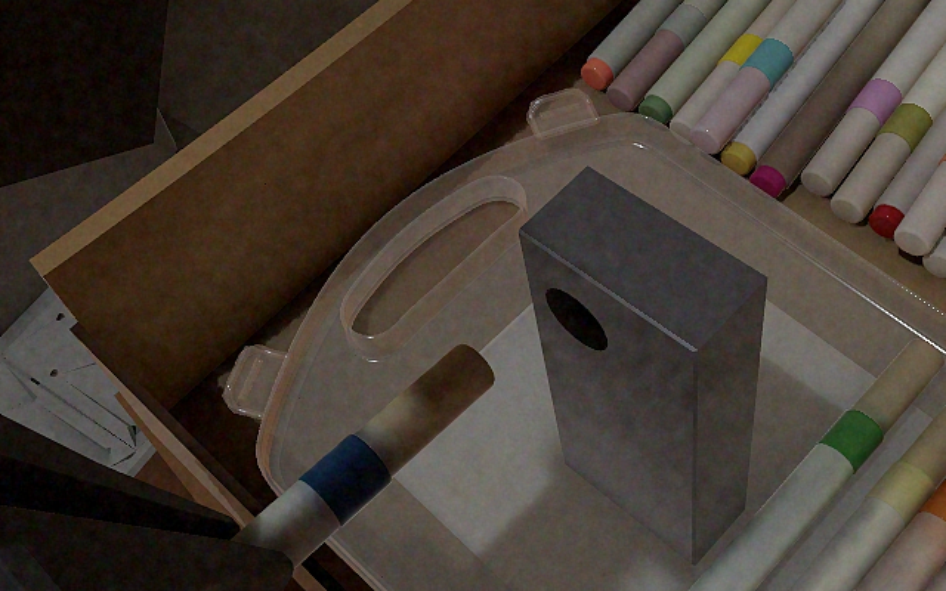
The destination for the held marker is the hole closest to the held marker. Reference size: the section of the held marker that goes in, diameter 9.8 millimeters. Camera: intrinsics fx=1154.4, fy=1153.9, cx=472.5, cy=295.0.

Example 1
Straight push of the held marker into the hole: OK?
No. Tilt the held marker's rear end 2 degrees down in the image and 5 degrees farther from the camera, pivoting on its leading end. Move the held marker 6.8 mm down in the image and 2.7 mm closer to the camera. Then slide it straight in.
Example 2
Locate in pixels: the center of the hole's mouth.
(576, 319)
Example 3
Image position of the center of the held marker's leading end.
(478, 362)
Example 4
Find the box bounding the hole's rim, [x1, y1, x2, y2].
[545, 288, 608, 350]
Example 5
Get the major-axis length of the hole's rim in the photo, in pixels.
83
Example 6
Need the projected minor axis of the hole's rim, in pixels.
30
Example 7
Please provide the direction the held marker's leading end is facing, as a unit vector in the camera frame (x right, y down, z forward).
[0.70, -0.60, 0.39]
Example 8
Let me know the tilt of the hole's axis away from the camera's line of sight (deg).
69
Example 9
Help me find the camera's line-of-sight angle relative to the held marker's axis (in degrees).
69
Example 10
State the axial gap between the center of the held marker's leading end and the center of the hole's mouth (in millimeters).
18.3
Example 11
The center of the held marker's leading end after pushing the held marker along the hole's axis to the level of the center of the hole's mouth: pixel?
(546, 296)
